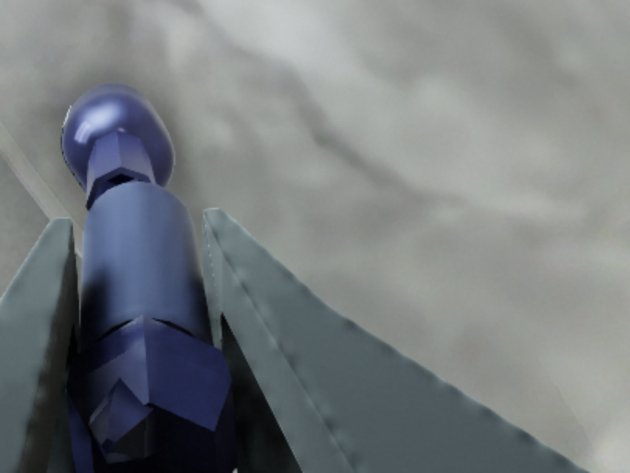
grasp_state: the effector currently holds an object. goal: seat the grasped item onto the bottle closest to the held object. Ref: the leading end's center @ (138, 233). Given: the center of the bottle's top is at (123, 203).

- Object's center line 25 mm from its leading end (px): (143, 311)
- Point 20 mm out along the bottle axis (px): (125, 236)
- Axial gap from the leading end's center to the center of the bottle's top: 21 mm
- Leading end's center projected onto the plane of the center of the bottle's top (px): (134, 199)
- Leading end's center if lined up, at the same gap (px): (125, 237)

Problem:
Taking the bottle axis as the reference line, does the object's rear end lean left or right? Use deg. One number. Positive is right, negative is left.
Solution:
-1

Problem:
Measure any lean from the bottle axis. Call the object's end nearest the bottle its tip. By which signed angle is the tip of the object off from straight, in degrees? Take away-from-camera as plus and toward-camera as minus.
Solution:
-8°

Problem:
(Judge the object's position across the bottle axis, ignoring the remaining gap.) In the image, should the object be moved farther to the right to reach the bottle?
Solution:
No

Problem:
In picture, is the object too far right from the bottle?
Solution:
Yes
